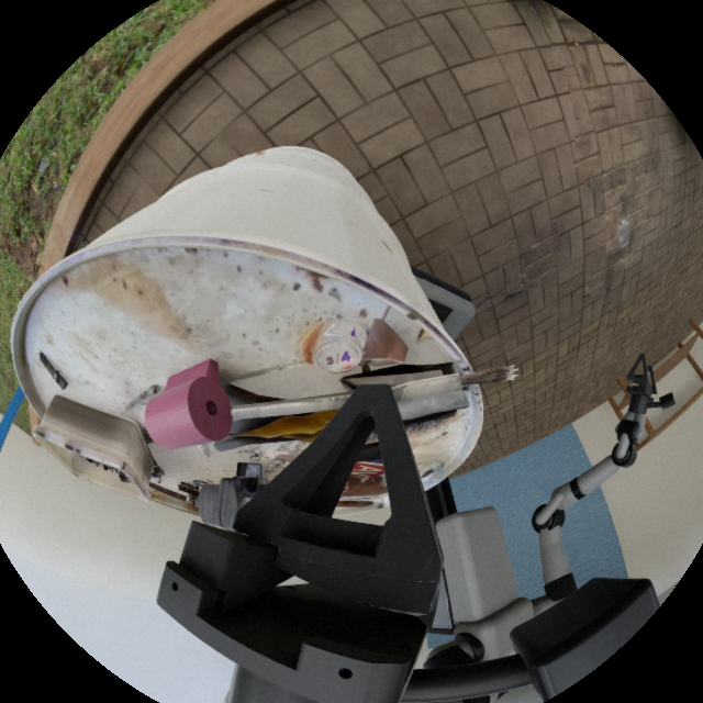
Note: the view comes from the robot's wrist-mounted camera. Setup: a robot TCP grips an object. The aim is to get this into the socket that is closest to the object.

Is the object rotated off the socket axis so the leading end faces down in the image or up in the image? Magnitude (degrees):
Up, 9°
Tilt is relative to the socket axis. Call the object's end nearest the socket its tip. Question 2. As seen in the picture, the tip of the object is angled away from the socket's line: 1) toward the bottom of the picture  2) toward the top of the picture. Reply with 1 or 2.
2
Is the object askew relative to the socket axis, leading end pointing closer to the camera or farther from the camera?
Farther
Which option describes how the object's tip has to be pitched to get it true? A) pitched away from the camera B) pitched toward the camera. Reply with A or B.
B
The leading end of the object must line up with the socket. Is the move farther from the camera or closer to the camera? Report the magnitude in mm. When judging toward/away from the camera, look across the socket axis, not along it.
Farther, 4 mm
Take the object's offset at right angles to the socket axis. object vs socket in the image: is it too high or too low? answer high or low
low
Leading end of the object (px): [233, 412]
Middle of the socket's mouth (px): [211, 408]
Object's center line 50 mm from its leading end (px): [313, 405]
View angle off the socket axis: 48°
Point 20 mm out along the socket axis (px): [235, 400]
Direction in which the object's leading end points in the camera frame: [-0.96, 0.17, 0.24]
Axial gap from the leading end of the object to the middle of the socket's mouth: 20 mm
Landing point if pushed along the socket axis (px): [210, 419]
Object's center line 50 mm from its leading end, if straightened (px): [310, 389]
